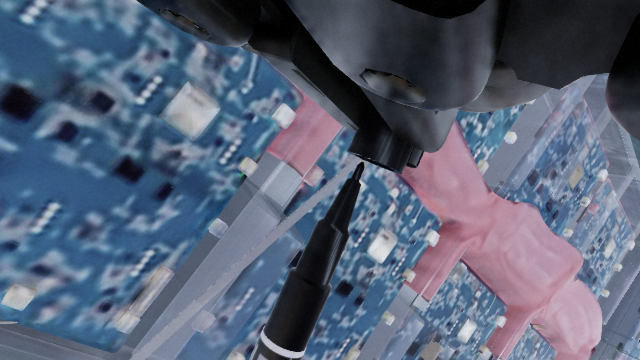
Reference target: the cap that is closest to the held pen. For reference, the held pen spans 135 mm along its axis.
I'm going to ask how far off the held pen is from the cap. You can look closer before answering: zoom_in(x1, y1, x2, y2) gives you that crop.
zoom_in(280, 90, 450, 260)
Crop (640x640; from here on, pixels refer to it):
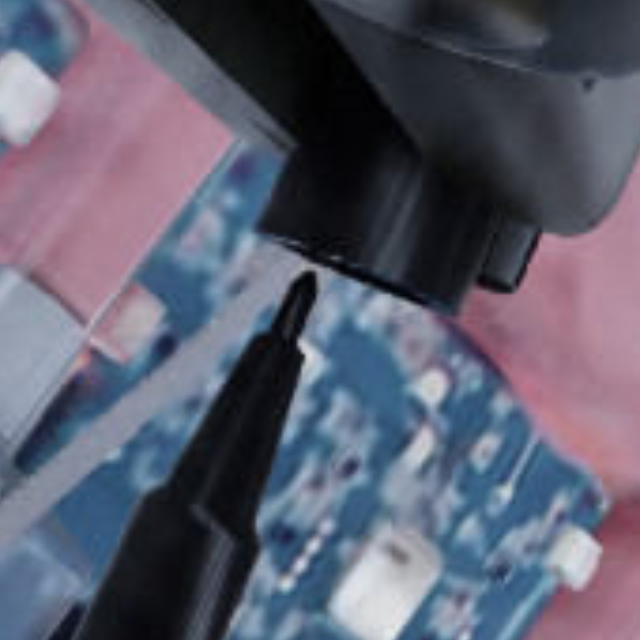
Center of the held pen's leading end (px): (312, 271)
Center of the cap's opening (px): (356, 272)
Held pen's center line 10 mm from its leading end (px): (238, 436)
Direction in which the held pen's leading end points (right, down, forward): [0.41, -0.91, -0.01]
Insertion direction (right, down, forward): [0.40, -0.92, -0.02]
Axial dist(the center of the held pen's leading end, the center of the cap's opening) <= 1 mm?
Yes
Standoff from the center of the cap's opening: 0.2 mm
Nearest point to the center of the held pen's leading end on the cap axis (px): (354, 275)
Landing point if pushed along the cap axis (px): (313, 268)
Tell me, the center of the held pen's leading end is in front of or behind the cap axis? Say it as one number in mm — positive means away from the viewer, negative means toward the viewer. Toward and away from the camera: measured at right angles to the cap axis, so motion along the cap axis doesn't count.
8.2
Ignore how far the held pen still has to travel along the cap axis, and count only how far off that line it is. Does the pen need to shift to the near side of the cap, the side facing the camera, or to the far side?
near
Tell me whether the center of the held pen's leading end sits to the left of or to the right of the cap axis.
Left
